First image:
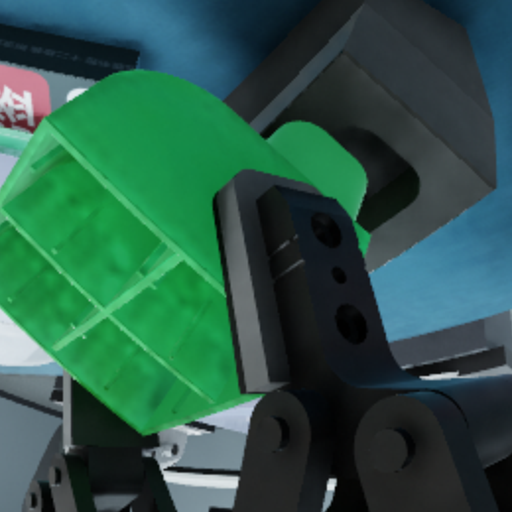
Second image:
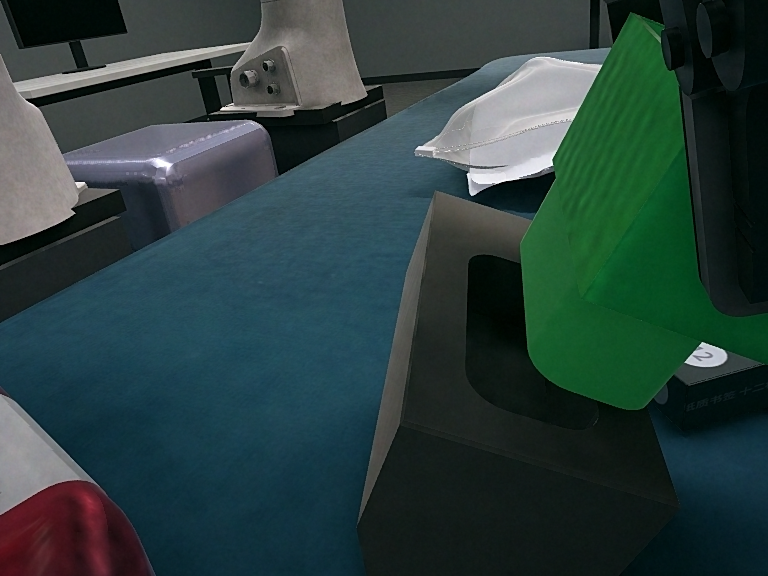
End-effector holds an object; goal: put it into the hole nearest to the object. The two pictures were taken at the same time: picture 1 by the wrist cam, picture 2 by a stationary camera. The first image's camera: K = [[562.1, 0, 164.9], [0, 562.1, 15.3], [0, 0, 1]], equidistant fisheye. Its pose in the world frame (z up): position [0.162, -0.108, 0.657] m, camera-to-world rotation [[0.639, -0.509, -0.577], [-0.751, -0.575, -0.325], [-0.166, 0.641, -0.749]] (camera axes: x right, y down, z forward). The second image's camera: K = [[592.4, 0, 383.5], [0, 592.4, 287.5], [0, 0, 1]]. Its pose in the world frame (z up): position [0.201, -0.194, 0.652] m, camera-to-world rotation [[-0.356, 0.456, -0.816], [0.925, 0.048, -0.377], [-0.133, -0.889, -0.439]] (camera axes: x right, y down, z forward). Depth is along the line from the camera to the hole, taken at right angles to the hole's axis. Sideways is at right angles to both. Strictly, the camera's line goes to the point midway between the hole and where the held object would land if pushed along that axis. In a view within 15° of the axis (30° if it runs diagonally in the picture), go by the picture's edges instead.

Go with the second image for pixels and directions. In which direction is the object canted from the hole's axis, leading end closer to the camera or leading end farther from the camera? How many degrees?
Farther, 1°
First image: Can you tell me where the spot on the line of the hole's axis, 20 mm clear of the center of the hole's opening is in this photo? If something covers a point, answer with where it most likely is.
(296, 261)
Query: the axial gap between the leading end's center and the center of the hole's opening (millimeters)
4.7 mm
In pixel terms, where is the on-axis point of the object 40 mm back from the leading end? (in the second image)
(673, 167)
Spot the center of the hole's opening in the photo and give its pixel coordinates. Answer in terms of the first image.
(317, 212)
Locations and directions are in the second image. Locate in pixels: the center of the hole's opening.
(525, 327)
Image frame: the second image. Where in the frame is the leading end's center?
(576, 311)
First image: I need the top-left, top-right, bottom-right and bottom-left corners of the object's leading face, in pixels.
(175, 224), (299, 107), (381, 181), (241, 283)
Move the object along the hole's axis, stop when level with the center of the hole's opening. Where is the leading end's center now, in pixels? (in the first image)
(273, 197)
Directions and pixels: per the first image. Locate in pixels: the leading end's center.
(268, 207)
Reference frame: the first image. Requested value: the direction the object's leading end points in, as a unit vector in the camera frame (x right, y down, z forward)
[0.48, -0.29, 0.83]
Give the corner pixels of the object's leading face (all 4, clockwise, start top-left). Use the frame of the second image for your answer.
(518, 231), (609, 264), (656, 422), (528, 378)
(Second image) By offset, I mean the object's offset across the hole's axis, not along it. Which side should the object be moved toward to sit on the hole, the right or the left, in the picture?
left
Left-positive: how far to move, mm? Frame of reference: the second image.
8.5 mm
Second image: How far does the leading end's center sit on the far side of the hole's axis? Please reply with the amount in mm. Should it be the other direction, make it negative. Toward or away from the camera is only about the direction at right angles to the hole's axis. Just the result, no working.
9.6
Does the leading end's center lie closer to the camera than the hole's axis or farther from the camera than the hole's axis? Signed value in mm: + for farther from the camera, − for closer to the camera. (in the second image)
9.6
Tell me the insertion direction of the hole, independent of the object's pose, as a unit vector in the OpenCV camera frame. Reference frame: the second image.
[-0.26, 0.79, 0.56]
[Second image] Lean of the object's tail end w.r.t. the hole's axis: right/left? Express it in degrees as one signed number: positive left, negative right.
-3
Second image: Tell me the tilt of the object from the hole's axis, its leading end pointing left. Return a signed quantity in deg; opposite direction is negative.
3
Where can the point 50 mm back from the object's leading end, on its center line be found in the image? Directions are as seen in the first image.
(184, 337)
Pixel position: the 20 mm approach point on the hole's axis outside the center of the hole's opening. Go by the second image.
(561, 258)
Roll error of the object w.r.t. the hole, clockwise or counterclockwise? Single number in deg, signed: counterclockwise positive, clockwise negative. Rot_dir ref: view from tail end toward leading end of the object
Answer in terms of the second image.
0
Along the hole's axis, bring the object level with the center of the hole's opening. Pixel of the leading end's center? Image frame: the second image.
(567, 326)
